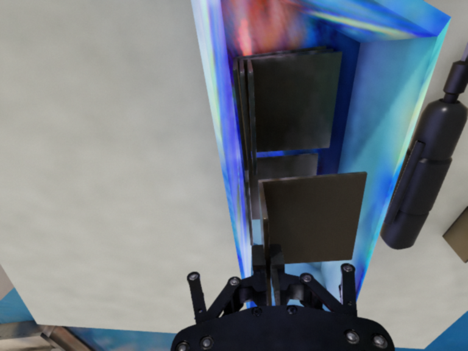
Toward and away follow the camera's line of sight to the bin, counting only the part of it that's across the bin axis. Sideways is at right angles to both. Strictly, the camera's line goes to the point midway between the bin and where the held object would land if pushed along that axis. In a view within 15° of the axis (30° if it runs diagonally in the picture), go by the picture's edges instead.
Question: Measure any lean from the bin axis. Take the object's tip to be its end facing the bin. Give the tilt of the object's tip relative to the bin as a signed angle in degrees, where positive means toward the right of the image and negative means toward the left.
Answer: -2°
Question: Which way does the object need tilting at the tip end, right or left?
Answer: Right
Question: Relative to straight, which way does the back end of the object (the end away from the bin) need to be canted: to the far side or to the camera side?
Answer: Far side
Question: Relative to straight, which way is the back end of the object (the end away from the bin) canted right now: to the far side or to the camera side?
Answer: Camera side
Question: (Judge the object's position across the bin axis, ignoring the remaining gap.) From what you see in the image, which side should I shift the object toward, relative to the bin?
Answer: The right
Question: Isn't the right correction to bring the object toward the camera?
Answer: No
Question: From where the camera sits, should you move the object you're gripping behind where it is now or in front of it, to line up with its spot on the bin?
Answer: Behind
